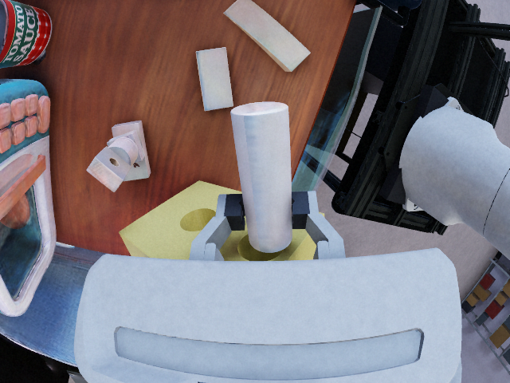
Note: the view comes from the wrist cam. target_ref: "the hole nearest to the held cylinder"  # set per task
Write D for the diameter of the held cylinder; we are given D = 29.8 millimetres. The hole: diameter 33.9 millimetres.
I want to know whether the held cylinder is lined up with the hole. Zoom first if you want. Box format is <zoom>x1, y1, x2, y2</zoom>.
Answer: <zoom>170, 50, 420, 300</zoom>
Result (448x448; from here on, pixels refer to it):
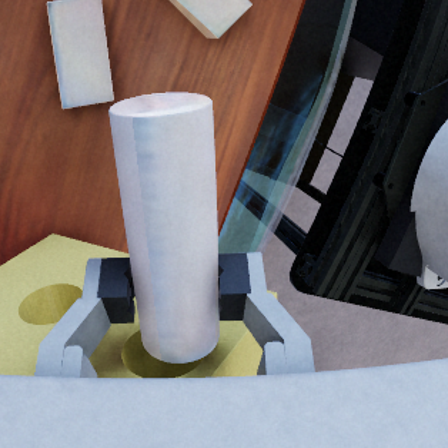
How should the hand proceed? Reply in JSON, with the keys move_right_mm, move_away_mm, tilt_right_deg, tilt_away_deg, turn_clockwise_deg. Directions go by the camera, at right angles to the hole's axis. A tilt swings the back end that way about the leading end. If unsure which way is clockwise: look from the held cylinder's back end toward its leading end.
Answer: {"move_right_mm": -7.1, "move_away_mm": 1.0, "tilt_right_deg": -2, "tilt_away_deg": 2, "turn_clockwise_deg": 0}
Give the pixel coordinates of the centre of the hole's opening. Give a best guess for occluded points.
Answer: (164, 349)
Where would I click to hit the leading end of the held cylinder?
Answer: (180, 336)
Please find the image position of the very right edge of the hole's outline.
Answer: (206, 342)
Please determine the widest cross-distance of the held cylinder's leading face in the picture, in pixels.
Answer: 77
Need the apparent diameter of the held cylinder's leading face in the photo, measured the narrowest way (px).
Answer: 52
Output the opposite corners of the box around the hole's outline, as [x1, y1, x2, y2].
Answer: [122, 322, 206, 379]
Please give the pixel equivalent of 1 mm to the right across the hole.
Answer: 2.5
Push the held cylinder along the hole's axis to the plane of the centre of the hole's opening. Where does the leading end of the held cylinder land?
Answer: (182, 348)
